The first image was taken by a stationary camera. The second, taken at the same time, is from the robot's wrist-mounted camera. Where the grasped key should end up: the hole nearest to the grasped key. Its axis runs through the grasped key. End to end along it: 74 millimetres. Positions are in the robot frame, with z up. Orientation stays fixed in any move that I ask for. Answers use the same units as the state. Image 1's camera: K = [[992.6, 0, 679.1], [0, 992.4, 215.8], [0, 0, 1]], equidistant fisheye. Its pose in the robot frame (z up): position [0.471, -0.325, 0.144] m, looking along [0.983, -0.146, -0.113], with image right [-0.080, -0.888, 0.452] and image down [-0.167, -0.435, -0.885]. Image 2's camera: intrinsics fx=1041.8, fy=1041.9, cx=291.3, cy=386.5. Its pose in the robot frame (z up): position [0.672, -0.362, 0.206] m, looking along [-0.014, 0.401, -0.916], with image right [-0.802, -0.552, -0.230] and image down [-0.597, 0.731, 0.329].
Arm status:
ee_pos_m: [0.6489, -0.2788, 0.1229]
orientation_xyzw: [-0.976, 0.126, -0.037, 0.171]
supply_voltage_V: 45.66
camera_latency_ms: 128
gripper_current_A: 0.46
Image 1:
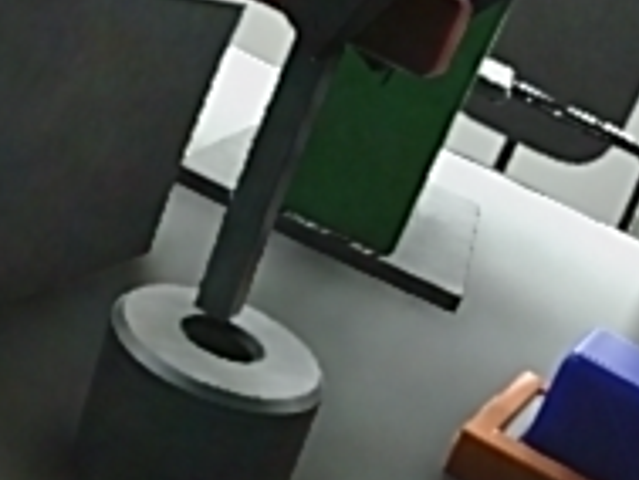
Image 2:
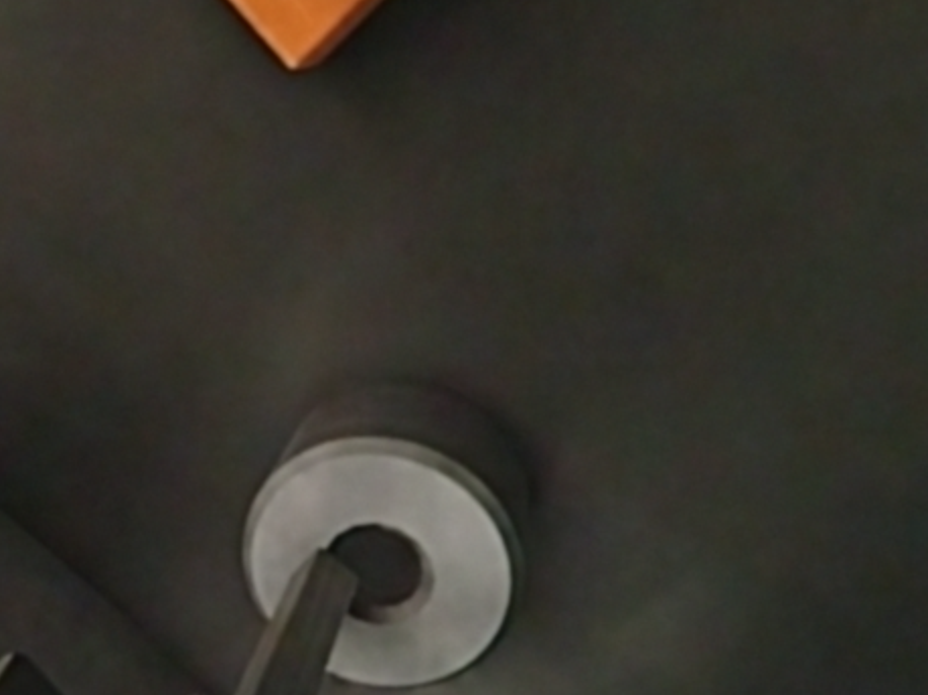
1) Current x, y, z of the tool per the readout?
[0.6489, -0.2788, 0.1229]
